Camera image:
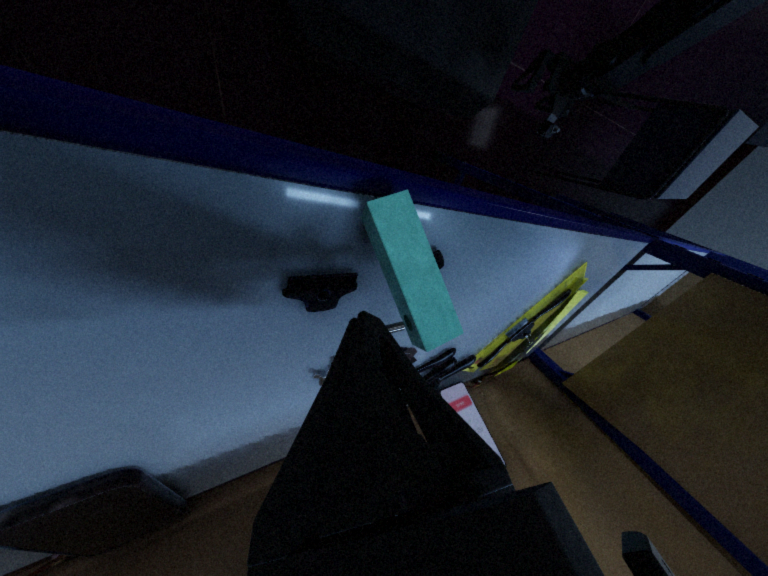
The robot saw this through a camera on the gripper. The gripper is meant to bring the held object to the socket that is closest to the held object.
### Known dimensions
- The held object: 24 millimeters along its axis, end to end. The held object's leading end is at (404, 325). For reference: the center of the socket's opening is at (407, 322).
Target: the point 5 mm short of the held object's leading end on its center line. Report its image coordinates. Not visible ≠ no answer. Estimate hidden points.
(395, 327)
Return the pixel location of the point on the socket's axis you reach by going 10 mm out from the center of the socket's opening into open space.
(392, 330)
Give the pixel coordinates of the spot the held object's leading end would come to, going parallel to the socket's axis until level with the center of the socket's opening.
(409, 323)
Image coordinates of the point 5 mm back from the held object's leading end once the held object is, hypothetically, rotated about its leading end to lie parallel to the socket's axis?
(396, 329)
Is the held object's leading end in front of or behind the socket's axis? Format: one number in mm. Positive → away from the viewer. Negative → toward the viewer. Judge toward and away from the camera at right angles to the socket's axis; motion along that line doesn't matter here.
-2.0
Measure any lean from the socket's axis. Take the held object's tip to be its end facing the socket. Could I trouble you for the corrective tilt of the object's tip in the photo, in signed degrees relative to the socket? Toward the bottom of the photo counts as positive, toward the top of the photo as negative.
-12°
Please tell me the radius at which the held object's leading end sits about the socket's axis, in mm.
2.1 mm
